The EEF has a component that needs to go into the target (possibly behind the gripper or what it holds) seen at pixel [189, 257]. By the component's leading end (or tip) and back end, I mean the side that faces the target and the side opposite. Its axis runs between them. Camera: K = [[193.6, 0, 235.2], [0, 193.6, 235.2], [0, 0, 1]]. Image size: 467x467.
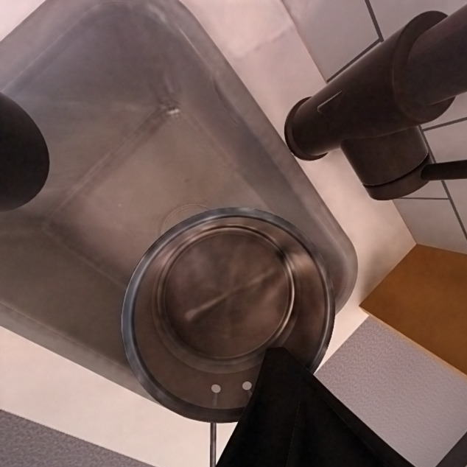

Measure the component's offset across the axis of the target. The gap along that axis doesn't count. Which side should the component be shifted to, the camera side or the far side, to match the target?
The camera side, 28 mm.
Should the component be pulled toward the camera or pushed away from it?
pulled
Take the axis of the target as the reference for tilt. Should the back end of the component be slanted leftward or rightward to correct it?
It should be slanted rightward.
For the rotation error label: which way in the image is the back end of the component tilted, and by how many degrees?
Left, 1.7°
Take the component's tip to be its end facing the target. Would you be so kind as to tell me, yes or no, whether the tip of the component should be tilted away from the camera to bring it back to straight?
No
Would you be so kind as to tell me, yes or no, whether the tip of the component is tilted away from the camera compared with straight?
Yes
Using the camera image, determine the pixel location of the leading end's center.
(229, 295)
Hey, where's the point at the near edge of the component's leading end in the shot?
(210, 228)
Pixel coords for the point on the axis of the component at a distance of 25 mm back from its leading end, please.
(236, 311)
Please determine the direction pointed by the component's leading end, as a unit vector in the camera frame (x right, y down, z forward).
[-0.17, -0.02, 0.99]
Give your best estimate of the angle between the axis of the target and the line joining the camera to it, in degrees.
17.8°
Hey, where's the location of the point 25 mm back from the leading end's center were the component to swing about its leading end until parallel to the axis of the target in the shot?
(240, 320)
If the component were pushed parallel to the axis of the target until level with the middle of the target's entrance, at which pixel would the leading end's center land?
(226, 287)
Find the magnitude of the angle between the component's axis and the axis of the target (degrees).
11.4°
